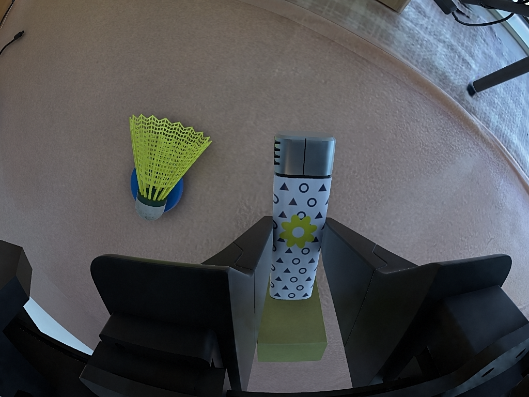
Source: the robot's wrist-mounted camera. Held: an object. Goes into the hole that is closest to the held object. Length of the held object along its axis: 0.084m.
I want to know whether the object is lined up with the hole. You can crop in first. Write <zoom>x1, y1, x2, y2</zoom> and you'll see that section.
<zoom>150, 147, 400, 397</zoom>
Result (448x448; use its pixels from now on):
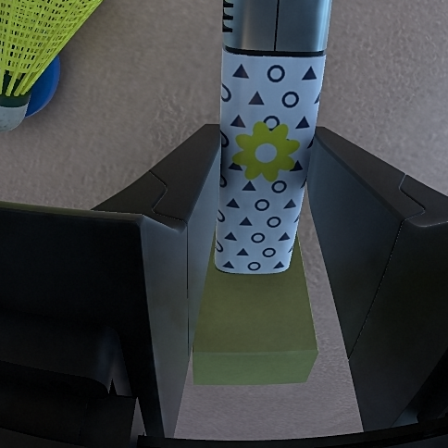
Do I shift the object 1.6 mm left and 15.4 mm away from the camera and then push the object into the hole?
Yes. It's already straight, so go ahead.
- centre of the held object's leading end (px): (251, 260)
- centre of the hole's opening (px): (247, 259)
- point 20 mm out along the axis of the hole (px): (251, 220)
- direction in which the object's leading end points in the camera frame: [-0.01, 0.89, 0.46]
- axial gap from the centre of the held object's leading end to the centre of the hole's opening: 17.5 mm
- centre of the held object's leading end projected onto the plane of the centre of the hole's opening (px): (247, 294)
